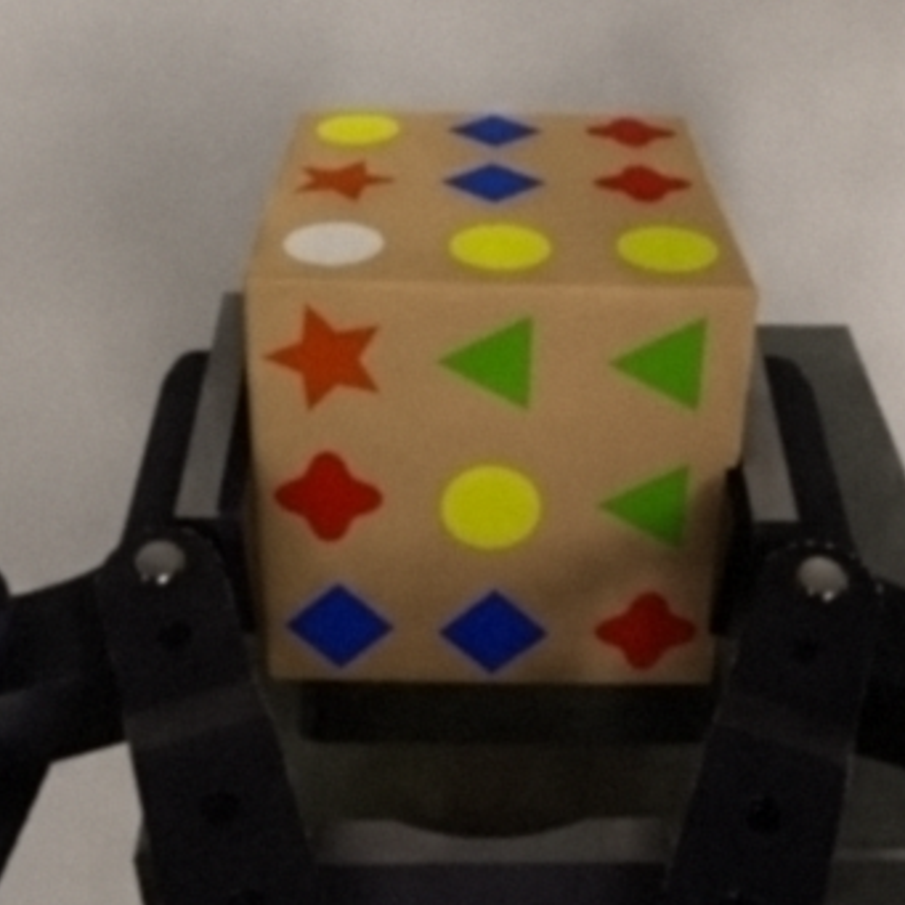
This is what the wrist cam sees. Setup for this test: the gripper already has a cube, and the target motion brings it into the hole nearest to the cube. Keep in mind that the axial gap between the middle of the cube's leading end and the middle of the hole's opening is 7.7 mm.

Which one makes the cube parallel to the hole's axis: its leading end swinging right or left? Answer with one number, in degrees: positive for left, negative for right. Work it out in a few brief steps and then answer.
Leading end at (488, 551)
50 mm back along its center line: (491, 217)
If it were straight, that would be at (501, 249)
The difference has a component of 11.8 px left
At about 8.44 px/mm, that's 11.8 / 8.44 = 1.4 mm
Its tail end leans asin(1.4 / 50) = 2° that way, so its leading end points right
=> 2
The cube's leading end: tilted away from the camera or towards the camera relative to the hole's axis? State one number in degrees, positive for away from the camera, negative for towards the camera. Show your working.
Leading end at (488, 551)
50 mm back along its center line: (491, 217)
If it were straight, that would be at (501, 249)
The difference has a component of 35.6 px away from the camera
At about 4.64 px/mm, that's 35.6 / 4.64 = 7.7 mm
Its tail end leans asin(7.7 / 50) = 9° that way, so its leading end points towards the camera
=> -9
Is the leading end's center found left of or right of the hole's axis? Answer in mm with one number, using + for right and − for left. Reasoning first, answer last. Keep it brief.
Leading end at (488, 551), hole at (508, 575)
Gap along the axis ≈ 7.7 mm
Pushed straight in, it lands at (486, 589)
Its miss has a component of 20.9 px left
Scale that way ≈ 7.08 px/mm
Offset = 20.9 / 7.08 = 3.0 mm
=> -3.0
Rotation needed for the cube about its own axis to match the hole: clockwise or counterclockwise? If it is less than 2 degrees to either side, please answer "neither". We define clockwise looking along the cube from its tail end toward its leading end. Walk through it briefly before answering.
Across its leading end, its midline runs from (294, 551) to (681, 551)
Matched to the hole, that would run from (294, 553) to (680, 549)
So it's rolled about 1° clockwise
=> neither
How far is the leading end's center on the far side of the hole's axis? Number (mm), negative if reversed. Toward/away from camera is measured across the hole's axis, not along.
-2.8
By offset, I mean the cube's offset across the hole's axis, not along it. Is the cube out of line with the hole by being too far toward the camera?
Yes
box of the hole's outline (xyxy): [295, 441, 736, 743]
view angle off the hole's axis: 43 degrees
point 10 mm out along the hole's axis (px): (510, 525)
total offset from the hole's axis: 4.1 mm
